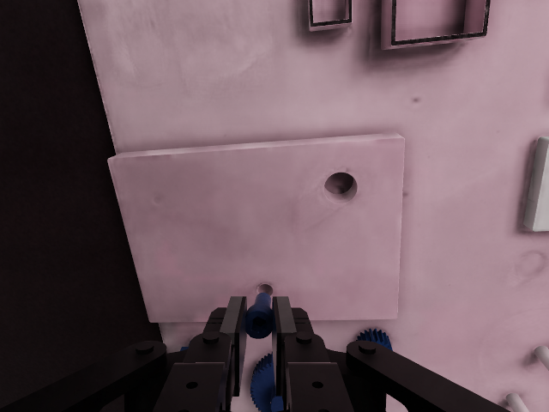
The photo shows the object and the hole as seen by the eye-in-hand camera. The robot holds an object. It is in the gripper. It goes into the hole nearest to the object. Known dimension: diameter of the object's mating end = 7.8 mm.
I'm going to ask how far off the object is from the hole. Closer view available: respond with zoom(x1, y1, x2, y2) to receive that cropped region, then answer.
zoom(190, 210, 350, 370)
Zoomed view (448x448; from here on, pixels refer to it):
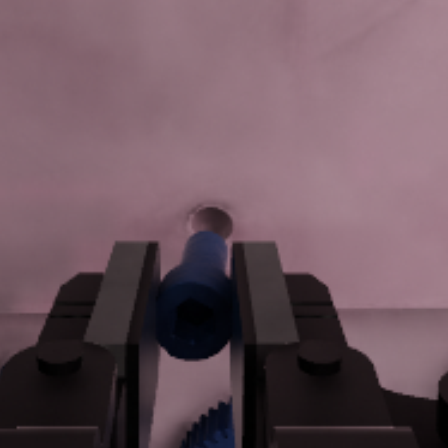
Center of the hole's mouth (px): [212, 225]
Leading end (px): [206, 251]
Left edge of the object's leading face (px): [184, 246]
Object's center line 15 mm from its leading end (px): [198, 288]
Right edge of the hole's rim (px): [232, 229]
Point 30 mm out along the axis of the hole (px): [192, 325]
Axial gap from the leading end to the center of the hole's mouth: 27 mm
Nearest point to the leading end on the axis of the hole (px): [194, 314]
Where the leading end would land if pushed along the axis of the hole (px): [222, 168]
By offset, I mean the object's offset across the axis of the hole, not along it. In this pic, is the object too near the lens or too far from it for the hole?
Too near
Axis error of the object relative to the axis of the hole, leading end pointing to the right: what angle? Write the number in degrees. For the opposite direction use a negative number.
0
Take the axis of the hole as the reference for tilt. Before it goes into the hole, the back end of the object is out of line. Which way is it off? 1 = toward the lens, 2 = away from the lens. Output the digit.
1
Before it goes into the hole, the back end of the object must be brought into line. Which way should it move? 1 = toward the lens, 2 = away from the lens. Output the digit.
2
